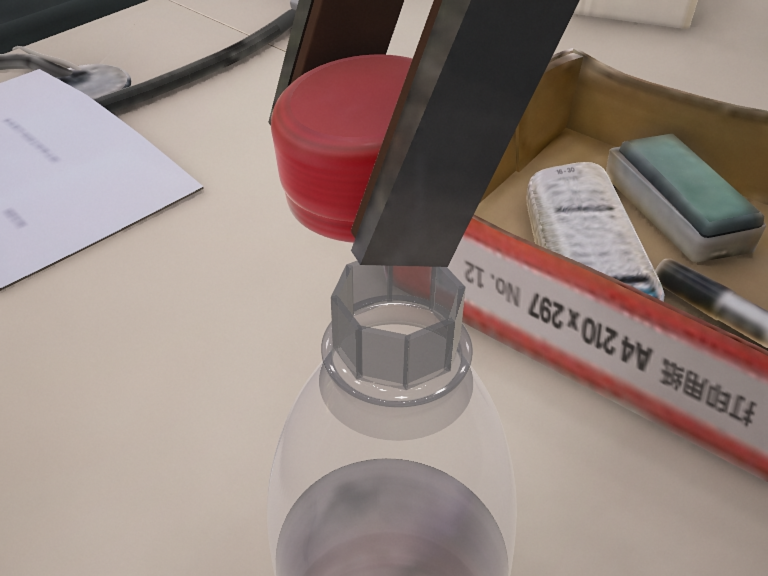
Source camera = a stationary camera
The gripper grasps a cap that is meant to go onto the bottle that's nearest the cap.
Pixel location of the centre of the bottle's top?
(399,291)
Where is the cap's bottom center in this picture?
(375,185)
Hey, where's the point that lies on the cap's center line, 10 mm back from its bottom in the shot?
(369,137)
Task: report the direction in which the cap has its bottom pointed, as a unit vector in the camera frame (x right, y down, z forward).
[0.09, 0.72, 0.69]
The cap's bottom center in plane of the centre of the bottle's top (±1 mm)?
no
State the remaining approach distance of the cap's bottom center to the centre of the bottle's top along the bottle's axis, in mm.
27 mm
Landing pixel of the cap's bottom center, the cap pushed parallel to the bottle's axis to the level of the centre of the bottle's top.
(375,296)
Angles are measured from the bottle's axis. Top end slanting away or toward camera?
toward
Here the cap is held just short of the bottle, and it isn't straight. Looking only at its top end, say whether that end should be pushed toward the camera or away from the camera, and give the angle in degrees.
Away from the camera, 2°
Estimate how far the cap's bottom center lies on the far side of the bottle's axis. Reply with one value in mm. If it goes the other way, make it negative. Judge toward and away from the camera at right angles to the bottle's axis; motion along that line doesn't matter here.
-2
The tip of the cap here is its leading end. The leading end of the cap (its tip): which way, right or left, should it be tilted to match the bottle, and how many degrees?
Left, 6°
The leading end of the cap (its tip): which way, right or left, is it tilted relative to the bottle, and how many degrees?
Right, 6°
